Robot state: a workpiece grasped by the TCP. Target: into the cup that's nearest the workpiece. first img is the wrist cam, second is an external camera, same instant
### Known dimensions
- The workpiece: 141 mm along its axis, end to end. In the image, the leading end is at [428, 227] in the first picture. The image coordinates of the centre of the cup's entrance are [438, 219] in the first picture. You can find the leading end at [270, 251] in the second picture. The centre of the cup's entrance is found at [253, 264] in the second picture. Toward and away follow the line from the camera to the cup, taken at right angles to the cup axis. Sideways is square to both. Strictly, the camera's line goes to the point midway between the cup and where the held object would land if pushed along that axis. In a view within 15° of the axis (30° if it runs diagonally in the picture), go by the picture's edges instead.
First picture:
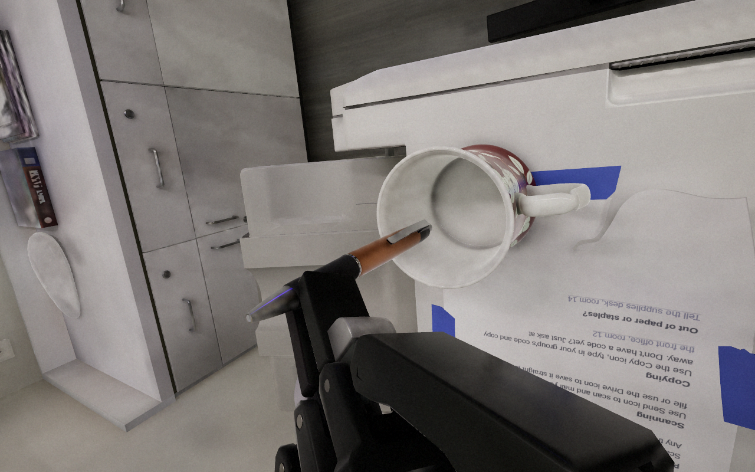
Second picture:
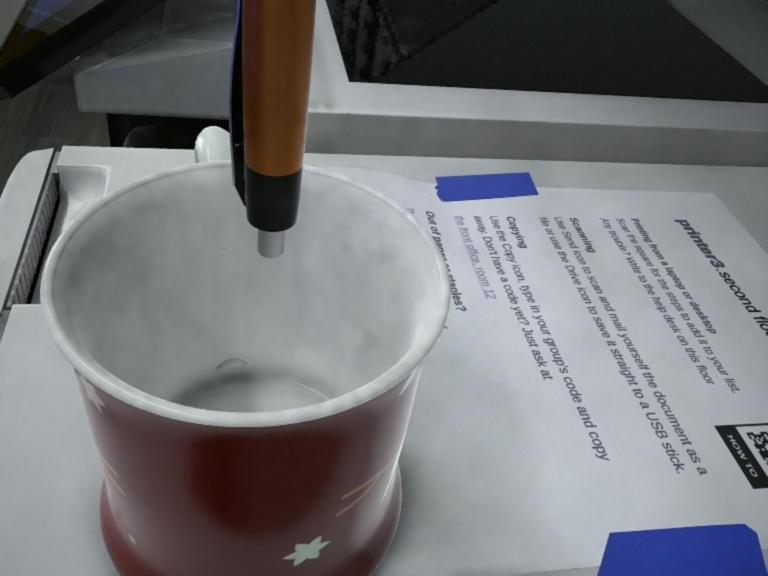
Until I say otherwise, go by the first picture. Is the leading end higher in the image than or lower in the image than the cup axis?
Lower
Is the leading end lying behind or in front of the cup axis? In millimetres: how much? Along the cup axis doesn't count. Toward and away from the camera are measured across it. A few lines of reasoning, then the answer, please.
The first picture: leading end at [428, 227], cup at [438, 219]
The second picture: leading end at [270, 251], cup at [253, 264]
Let g be the gap along the axis, d the offset away from the first picture's camera, and s the offset downward in the first picture
s ≈ 1.2 mm
In the first picture it looks 8.0 mm out along the axis: 0.42 g + 0.91 d - 0.01 s = 8.0
In the second picture it looks 3.1 mm out along the axis: 0.77 g - 0.56 d + 0.32 s = 3.1
Solving: g = 7.4 mm, d = 5.4 mm
So: 5.4 mm behind
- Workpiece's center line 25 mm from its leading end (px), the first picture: [410, 236]
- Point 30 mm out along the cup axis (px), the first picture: [418, 229]
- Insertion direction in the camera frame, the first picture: [0.52, -0.23, 0.82]
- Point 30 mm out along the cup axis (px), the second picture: [255, 153]
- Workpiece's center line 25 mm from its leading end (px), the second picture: [274, 154]
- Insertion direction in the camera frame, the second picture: [-0.14, 0.74, 0.65]
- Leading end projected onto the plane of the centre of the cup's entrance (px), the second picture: [269, 276]
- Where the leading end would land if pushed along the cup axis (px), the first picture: [432, 224]
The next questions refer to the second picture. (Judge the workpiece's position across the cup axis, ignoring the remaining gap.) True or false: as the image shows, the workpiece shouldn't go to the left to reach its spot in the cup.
False
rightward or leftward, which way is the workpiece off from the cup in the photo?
rightward
